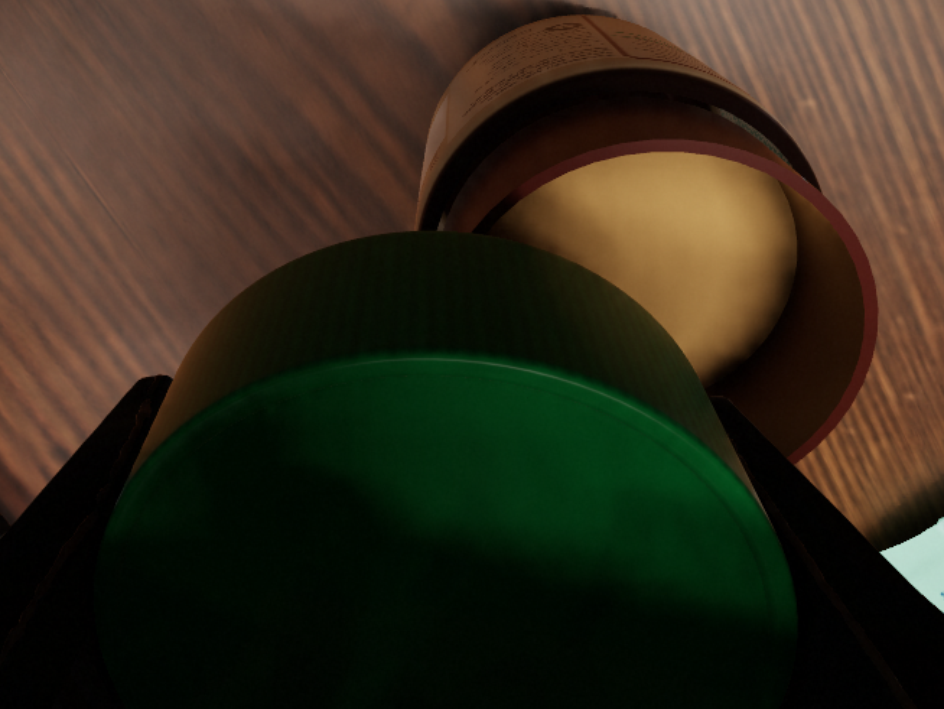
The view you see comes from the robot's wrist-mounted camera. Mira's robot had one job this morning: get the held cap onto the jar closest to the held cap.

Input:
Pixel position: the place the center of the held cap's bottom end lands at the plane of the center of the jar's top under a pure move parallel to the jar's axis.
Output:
(434, 385)
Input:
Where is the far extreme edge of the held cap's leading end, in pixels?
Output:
(480, 679)
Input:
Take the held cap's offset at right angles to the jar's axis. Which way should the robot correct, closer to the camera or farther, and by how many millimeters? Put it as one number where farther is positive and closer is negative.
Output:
-2.4 mm
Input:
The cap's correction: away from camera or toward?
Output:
Toward the camera.
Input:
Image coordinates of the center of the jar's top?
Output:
(648, 342)
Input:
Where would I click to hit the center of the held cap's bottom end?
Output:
(431, 481)
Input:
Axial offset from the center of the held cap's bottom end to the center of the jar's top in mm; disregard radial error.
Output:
19.9 mm
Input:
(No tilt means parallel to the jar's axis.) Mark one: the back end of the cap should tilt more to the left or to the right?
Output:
left
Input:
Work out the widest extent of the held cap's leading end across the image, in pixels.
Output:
558 px
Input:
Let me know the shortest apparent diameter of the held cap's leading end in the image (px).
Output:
449 px
